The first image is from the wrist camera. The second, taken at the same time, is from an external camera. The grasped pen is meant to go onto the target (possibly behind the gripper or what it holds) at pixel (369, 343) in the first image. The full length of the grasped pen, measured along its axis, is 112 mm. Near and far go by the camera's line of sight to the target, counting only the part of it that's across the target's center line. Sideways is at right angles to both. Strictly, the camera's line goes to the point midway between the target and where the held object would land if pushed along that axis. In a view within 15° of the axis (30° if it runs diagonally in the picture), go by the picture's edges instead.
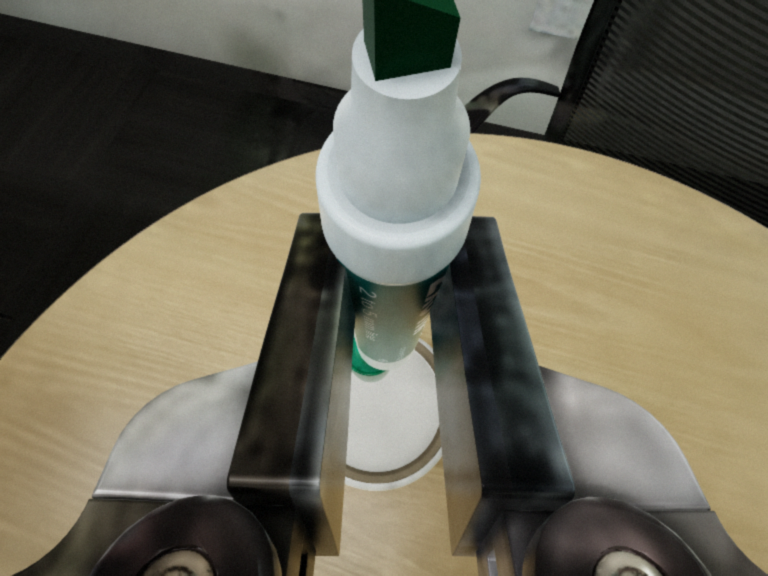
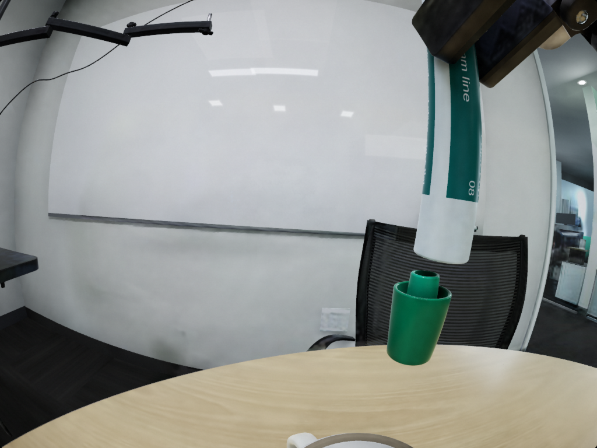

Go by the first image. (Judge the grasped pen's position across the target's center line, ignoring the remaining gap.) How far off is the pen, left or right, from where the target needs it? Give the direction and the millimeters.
5.3 mm right

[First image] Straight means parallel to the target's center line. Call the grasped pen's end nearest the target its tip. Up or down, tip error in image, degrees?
Up 5.0°
